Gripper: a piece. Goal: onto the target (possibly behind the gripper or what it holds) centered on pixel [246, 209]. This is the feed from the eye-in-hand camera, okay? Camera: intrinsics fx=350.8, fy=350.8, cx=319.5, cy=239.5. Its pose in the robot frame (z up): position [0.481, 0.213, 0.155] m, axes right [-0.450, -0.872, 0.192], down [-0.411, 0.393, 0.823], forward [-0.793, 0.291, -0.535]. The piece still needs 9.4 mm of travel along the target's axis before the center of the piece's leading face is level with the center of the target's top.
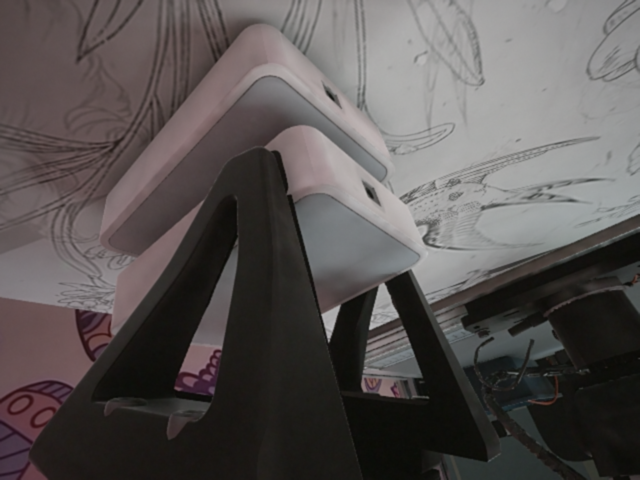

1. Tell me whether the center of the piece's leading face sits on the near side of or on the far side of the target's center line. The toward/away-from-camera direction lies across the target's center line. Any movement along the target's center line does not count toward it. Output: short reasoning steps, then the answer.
Leading end at (263, 243), target at (246, 209)
Gap along the axis ≈ 9.4 mm
Pushed straight on, it lands at (260, 224)
Its miss has a component of 15.5 px to the far side
Scale that way ≈ 1.59 px/mm
Offset = 15.5 / 1.59 = 9.7 mm
Answer: Far side
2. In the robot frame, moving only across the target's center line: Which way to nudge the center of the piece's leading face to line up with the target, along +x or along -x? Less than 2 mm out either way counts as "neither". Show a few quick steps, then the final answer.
Move right ≈ -4.6 mm, along [-0.53, -0.85, 0.00]
Move to the far side ≈ -9.8 mm, along [-0.85, 0.53, 0.00]
x: -4.6 × -0.53 + -9.8 × -0.85 = 10.8 mm
Answer: +x
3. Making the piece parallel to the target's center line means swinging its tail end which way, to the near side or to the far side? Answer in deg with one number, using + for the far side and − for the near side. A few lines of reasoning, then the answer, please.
If it were straight, the piece would be seen about 57° from end-on
It's seen about 57° from end-on
Its tail end leans 57 - 57 = 0°
Answer: 0
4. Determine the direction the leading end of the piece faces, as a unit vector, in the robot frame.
[0.01, 0.02, -1.00]
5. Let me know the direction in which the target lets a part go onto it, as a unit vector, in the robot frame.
[0.00, 0.00, -1.00]
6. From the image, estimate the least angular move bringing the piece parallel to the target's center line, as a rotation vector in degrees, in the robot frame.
[-1, 1, 0]
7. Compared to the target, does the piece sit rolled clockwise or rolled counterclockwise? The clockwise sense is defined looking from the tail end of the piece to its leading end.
Clockwise
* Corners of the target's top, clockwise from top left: (268, 48), (404, 172), (236, 285), (89, 246)
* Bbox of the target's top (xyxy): [89, 48, 404, 285]
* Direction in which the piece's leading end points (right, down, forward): [-0.21, -0.82, 0.53]
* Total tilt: 1°
